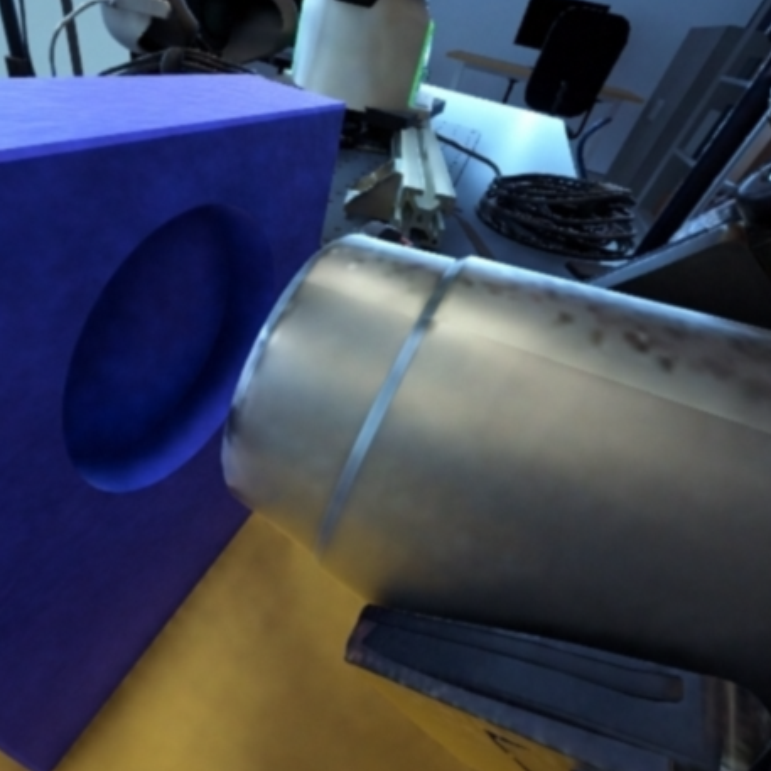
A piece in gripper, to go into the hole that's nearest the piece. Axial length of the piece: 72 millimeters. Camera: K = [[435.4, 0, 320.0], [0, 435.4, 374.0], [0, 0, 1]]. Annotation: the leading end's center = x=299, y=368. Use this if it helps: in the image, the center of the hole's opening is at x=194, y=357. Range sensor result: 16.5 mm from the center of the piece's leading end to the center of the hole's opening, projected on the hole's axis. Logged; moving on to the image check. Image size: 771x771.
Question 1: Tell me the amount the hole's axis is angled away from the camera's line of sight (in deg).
60 degrees
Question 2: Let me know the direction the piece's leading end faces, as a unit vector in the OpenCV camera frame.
[-0.87, -0.43, 0.24]
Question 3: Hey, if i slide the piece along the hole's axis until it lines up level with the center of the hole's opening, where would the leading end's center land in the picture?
x=224, y=331
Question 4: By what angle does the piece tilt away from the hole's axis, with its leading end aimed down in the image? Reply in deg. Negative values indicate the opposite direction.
0
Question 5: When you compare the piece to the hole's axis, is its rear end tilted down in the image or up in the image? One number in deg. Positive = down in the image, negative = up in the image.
0
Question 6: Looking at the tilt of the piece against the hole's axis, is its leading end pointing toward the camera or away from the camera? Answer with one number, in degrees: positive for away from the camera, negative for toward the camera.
-1
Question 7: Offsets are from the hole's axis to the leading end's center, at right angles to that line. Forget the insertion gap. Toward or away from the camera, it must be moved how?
Toward the camera
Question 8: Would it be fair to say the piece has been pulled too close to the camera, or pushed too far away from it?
pushed
